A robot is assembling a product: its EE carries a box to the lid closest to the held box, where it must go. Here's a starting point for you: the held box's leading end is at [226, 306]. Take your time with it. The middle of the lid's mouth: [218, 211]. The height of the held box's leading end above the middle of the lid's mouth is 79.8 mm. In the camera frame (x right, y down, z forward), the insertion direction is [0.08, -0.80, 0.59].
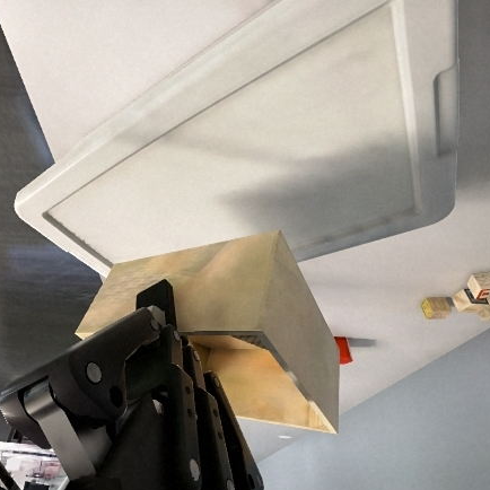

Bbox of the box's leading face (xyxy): [113, 228, 340, 349]
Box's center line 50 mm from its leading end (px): [210, 368]

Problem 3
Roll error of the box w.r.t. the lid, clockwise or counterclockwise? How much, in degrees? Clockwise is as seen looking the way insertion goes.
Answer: 0°

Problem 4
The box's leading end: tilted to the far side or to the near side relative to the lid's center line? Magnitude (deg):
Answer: Far side, 1°

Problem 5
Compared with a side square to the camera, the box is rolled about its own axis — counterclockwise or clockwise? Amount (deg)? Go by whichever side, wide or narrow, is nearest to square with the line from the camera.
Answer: Counterclockwise, 35°

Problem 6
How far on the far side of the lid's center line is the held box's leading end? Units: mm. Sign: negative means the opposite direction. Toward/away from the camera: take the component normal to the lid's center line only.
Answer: 24.4

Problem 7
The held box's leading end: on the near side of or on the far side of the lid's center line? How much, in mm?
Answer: Far side, 24.4 mm

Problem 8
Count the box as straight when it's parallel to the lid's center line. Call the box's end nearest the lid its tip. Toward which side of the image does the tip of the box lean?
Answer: Right

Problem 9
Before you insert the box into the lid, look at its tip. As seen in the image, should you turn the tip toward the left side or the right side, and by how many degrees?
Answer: The left side, 13 degrees
